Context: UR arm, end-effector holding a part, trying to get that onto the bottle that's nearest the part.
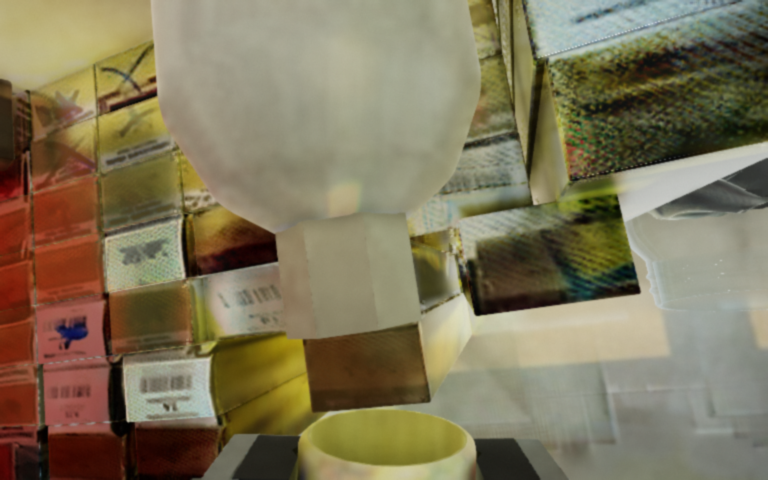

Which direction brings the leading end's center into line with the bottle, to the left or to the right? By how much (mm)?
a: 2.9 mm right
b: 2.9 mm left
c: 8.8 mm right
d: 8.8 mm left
b
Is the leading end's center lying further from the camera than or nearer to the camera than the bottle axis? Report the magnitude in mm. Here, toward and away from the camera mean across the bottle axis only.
Unclear from this view: somewhere between 6.0 mm nearer and 4.0 mm further. A closer look or another angle would help.
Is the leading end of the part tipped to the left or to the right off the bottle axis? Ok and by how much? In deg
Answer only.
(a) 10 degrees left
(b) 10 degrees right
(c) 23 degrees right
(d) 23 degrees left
b
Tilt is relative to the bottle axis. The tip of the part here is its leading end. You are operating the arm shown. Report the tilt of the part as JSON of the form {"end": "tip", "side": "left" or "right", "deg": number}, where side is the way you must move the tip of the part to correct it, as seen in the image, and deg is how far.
{"end": "tip", "side": "left", "deg": 10}
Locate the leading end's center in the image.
[387, 432]
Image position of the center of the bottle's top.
[357, 326]
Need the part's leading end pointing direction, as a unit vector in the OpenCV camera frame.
[0.02, -0.99, 0.13]
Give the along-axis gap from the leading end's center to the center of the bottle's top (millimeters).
20.7 mm
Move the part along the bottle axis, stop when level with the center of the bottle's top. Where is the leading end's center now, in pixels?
[372, 325]
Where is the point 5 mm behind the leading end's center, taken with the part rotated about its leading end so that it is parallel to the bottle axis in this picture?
[390, 459]
